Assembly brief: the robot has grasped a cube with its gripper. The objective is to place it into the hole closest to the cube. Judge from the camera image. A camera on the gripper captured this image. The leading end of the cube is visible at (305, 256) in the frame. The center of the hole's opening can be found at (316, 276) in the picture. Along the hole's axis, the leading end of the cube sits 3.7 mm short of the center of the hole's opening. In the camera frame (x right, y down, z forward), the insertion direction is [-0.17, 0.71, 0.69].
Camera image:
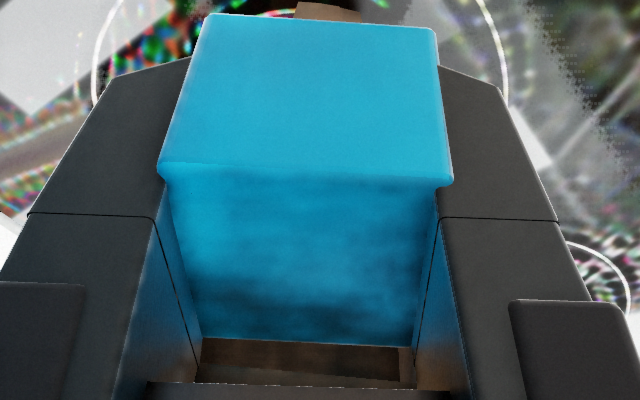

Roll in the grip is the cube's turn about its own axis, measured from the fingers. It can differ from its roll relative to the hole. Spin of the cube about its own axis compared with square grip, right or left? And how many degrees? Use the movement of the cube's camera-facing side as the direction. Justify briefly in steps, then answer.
Across its leading end, its midline runs from (199, 247) to (411, 265)
Square in the fingers, that would run from (199, 251) to (411, 261)
So it's rolled about 3° left
So: 3° left
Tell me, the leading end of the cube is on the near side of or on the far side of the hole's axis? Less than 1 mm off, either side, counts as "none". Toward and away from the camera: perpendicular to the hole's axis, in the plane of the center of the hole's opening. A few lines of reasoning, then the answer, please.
Leading end at (305, 256), hole at (316, 276)
Gap along the axis ≈ 3.7 mm
Pushed straight in, it lands at (301, 272)
Its miss has a component of 0.4 px to the far side
Scale that way ≈ 5.21 px/mm
Offset = 0.4 / 5.21 = 0.1 mm
So: none
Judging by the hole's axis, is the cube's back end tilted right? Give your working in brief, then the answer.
Leading end at (305, 256)
20 mm back along its center line: (313, 150)
If it were straight, that would be at (330, 150)
The difference has a component of 16.4 px left
At about 8.11 px/mm, that's 16.4 / 8.11 = 2.0 mm
Its back end leans asin(2.0 / 20) = 6° that way, so its leading end points right
So: no
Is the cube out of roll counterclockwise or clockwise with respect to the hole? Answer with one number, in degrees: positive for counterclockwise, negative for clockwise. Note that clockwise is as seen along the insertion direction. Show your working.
Across its leading end, its midline runs from (199, 247) to (411, 265)
Matched to the hole, that would run from (199, 249) to (411, 263)
So it's rolled about 1° clockwise
So: -1
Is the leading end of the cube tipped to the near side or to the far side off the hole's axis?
far side
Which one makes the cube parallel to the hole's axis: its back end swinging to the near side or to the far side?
far side
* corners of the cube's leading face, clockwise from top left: (217, 174), (407, 190), (416, 358), (178, 339)
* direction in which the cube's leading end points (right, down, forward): [-0.06, 0.71, 0.70]
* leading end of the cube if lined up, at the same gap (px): (320, 260)
